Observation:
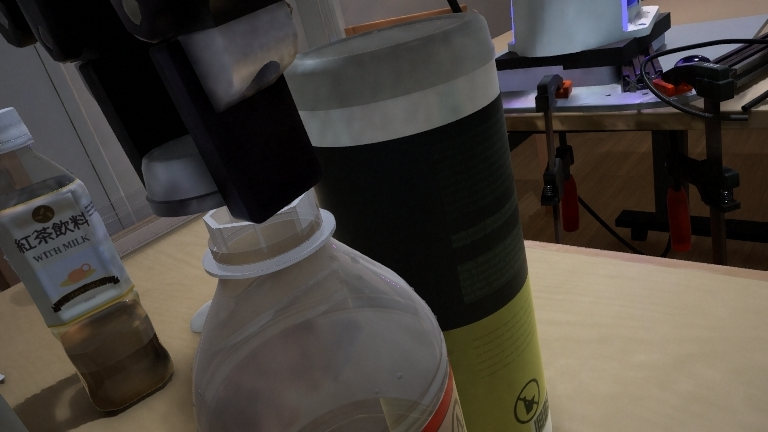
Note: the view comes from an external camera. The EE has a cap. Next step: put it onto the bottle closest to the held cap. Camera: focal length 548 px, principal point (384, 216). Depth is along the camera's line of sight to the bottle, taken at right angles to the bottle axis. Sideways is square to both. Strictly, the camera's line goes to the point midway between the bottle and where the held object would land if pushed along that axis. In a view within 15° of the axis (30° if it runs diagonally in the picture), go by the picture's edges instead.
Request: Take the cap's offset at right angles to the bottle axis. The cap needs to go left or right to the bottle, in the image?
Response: Right

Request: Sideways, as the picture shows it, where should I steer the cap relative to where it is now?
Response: Further right

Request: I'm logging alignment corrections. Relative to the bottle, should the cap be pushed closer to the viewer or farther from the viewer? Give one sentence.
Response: It should be pushed closer to the viewer.

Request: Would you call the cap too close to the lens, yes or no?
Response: No
